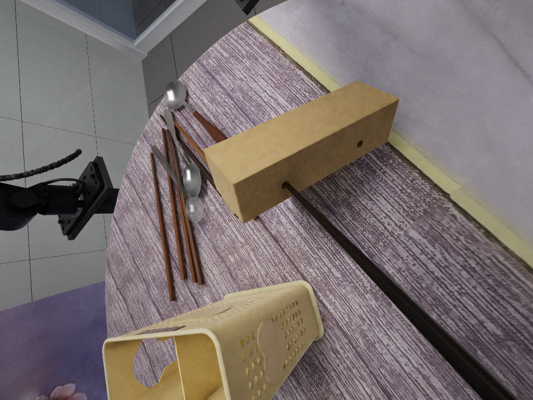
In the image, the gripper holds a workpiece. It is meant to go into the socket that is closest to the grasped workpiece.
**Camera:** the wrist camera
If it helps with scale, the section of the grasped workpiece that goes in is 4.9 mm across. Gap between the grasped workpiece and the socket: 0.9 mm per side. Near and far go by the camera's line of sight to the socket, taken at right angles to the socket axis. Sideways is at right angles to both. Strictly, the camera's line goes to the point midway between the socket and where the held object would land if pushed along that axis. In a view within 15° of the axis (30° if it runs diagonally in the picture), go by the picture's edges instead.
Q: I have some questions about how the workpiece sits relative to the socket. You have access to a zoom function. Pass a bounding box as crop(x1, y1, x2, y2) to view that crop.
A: crop(250, 140, 350, 240)
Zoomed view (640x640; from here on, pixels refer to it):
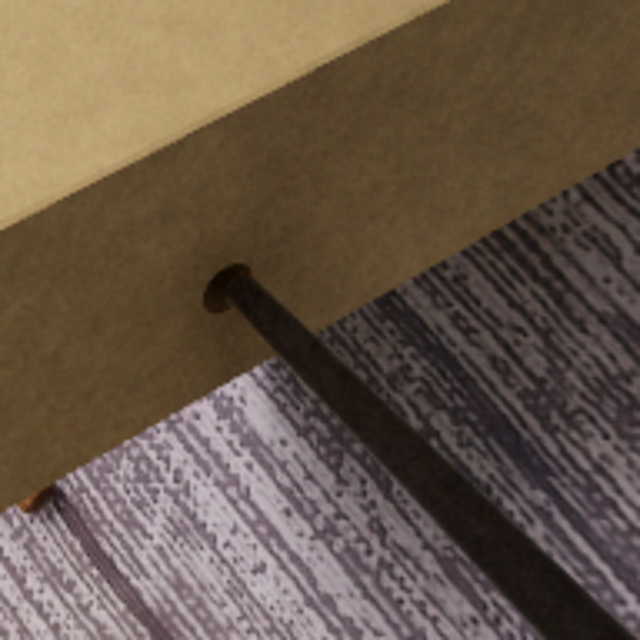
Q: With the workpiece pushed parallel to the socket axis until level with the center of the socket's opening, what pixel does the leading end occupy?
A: (231, 280)
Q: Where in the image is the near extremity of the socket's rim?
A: (214, 276)
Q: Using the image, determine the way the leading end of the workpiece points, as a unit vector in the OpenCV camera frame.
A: [-0.39, -0.50, 0.78]
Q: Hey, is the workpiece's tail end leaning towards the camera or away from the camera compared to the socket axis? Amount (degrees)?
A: 14° towards
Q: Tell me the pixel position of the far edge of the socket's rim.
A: (240, 300)
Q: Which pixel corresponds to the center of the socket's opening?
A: (227, 288)
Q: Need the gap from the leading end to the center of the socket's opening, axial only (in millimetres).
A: 1
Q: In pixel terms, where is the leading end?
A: (238, 287)
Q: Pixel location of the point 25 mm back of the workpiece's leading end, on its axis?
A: (354, 404)
